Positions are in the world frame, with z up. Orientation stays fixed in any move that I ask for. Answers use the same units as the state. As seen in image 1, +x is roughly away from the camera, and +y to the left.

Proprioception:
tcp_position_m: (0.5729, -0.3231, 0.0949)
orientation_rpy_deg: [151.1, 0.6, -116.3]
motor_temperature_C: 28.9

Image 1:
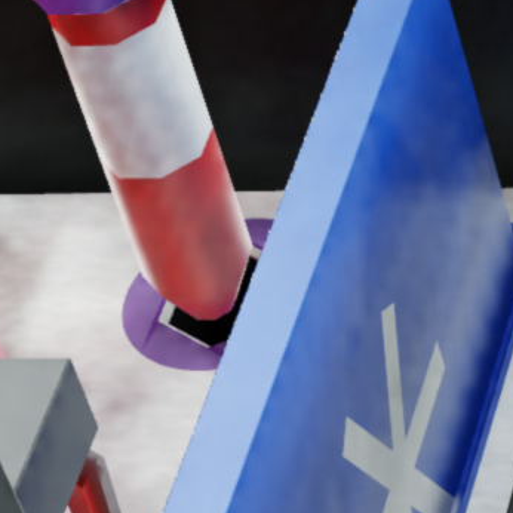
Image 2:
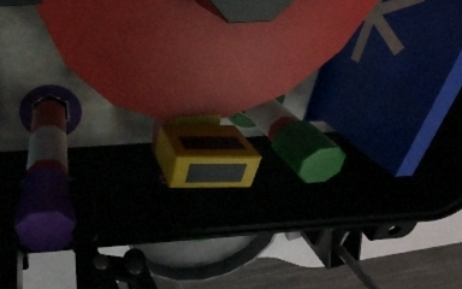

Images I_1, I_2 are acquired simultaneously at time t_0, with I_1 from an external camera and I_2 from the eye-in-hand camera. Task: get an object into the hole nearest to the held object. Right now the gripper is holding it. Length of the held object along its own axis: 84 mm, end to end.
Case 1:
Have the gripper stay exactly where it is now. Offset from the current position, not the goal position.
(0.0000, 0.0000, 0.0000)

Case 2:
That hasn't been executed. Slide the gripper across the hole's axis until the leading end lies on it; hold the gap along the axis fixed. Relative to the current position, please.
(0.0052, -0.0025, 0.0000)
